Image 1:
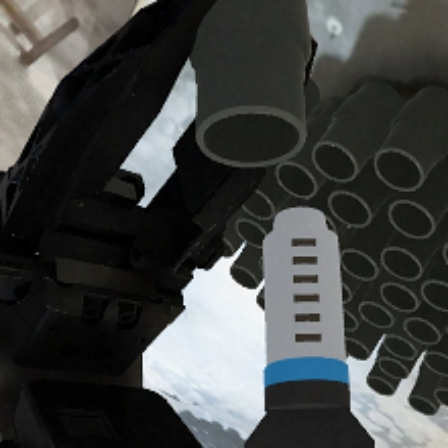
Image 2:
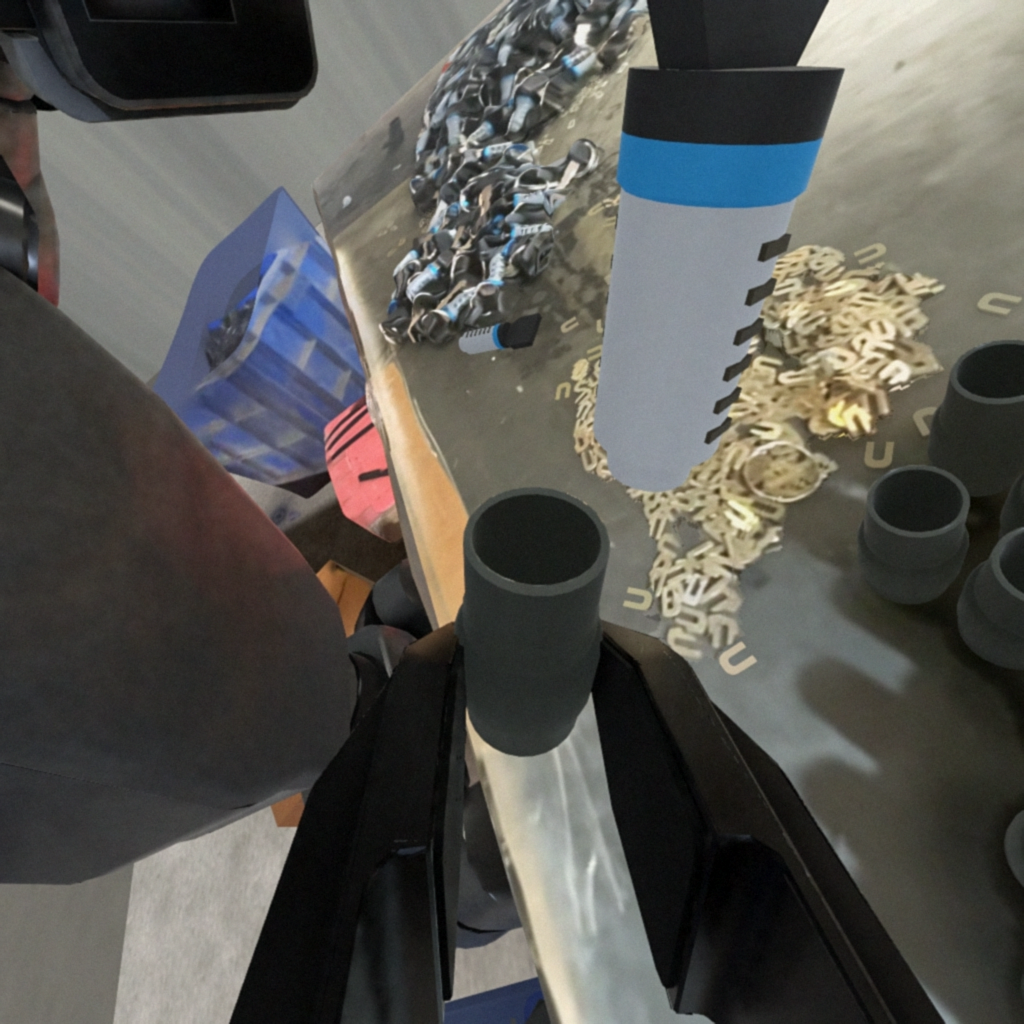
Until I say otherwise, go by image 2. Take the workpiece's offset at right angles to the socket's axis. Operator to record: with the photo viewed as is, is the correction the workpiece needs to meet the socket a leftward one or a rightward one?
Leftward
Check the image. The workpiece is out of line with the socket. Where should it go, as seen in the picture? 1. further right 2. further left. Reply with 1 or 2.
2
